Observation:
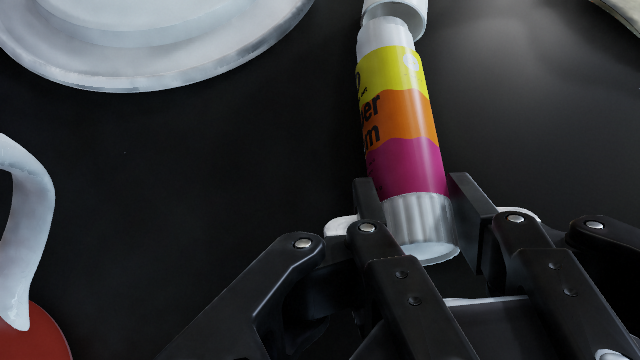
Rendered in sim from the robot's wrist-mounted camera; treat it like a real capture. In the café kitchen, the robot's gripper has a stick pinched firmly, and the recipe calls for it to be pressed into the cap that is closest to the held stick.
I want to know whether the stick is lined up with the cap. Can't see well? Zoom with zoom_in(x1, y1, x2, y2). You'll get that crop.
zoom_in(160, 0, 450, 290)
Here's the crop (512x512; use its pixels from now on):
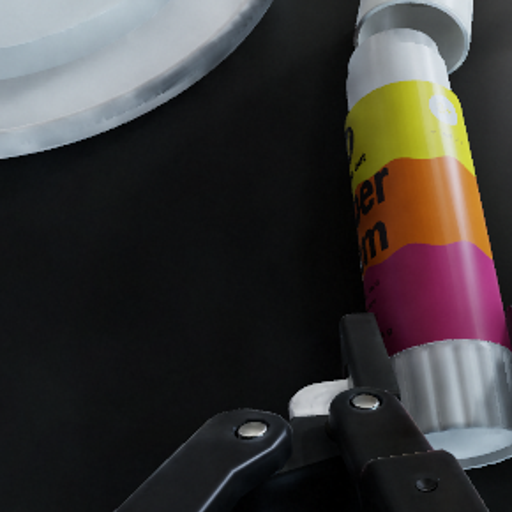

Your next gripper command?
Swing the stick's tail end 13 degrees left and 2 degrees away from the camera, pivoting on its leading end. Move the stick 3.9 mm right and 2.6 mm towards the camera. Then slide it straight in.
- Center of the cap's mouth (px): (410,44)
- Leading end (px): (393,62)
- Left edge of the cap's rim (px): (357,38)
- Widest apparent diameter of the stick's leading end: 92 px
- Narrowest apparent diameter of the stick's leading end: 65 px
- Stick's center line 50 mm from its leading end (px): (418,218)
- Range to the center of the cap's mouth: 22.3 cm
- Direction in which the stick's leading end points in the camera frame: [-0.06, -0.89, 0.46]
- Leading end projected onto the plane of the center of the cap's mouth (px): (394,50)
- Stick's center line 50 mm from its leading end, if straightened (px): (369,221)
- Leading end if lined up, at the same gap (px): (408,56)
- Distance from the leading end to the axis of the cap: 4.7 mm
